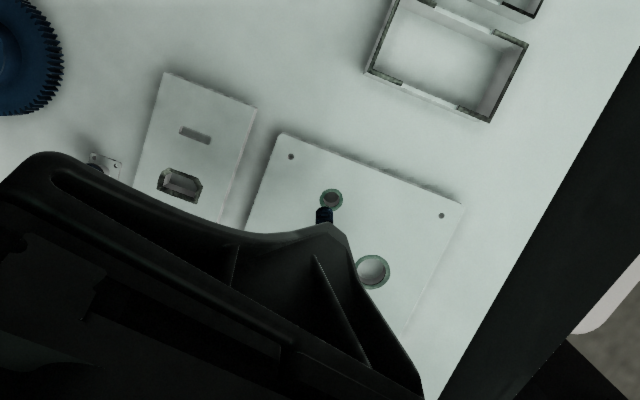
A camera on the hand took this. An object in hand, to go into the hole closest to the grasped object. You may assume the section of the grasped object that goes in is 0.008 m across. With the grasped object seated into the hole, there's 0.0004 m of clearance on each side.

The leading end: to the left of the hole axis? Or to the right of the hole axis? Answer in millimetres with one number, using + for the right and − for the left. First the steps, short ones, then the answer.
Leading end at (324, 212), hole at (331, 199)
Gap along the axis ≈ 32.3 mm
Pushed straight in, it lands at (324, 195)
Its miss has a component of 7.5 px to the left
Scale that way ≈ 1.81 px/mm
Offset = 7.5 / 1.81 = 4.1 mm
So: -4.1
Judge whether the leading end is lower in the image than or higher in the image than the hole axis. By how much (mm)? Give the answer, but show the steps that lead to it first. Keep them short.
Leading end at (324, 212), hole at (331, 199)
Gap along the axis ≈ 32.3 mm
Pushed straight in, it lands at (324, 195)
Its miss has a component of 3.7 px toward the top of the picture
Scale that way ≈ 1.75 px/mm
Offset = 3.7 / 1.75 = 2.1 mm
So: 2.1 mm higher
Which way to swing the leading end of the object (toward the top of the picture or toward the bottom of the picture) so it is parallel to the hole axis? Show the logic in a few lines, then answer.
Leading end at (324, 212)
10 mm back along its center line: (324, 227)
If it were straight, that would be at (324, 218)
The difference has a component of 9.0 px toward the bottom of the picture
At about 2.14 px/mm, that's 9.0 / 2.14 = 4.2 mm
Its back end leans asin(4.2 / 10) = 25° that way, so its leading end points toward the top of the picture
So: down
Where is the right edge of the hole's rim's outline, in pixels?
(339, 199)
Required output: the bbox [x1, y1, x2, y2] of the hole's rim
[323, 191, 339, 207]
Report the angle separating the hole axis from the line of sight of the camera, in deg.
15
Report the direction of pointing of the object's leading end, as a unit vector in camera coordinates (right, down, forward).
[0.01, -0.63, 0.77]
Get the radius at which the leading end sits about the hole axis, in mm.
4.6
